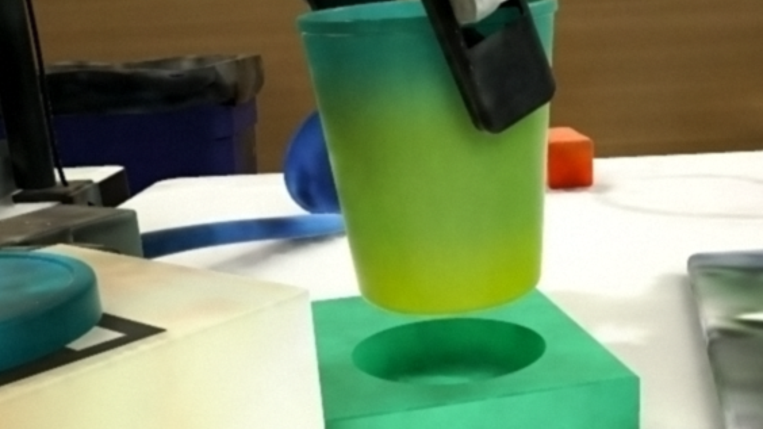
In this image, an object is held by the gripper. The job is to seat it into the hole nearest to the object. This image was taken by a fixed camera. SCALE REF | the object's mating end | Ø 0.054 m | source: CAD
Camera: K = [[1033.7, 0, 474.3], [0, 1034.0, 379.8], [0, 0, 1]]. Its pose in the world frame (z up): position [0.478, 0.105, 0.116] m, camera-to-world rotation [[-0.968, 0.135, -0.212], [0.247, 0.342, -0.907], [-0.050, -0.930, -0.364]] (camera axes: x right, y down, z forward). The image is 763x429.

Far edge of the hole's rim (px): [447, 318]
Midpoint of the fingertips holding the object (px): [458, 121]
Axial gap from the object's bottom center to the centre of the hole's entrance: 21 mm
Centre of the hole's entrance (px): [448, 348]
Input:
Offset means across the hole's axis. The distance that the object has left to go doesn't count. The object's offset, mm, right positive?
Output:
2 mm
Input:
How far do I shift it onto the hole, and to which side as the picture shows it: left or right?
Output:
2 mm to the left
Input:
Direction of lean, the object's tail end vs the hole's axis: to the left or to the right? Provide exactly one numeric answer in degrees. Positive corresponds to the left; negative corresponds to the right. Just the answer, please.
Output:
1
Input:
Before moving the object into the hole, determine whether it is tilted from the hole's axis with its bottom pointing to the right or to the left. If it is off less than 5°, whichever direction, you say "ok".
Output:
ok
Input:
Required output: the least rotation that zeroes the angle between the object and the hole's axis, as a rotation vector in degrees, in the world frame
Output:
[2, -2, 0]
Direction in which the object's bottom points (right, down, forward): [0.07, 0.91, 0.40]
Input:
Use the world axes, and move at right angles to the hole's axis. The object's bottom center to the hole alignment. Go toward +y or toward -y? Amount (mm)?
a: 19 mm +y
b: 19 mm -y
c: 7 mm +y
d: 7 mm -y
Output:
d
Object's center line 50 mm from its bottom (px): [435, 106]
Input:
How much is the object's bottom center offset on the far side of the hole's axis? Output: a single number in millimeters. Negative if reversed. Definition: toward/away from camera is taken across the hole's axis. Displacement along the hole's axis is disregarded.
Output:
-7
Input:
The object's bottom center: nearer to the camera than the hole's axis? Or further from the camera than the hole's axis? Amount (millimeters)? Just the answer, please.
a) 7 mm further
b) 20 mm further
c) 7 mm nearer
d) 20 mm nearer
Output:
c
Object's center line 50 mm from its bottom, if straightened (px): [439, 105]
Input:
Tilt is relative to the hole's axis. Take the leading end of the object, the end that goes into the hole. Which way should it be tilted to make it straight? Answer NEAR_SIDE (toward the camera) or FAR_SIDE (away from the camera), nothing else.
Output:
NEAR_SIDE
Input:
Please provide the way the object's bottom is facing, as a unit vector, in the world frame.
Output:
[-0.03, -0.03, -1.00]
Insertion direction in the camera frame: [0.05, 0.93, 0.36]
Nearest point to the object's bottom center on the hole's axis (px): [444, 280]
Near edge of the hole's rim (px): [450, 384]
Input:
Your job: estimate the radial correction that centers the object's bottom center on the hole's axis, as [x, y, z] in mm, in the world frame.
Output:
[0.2, -7.2, 0.0]
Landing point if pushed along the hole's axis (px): [454, 356]
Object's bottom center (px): [450, 286]
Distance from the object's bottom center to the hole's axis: 7 mm
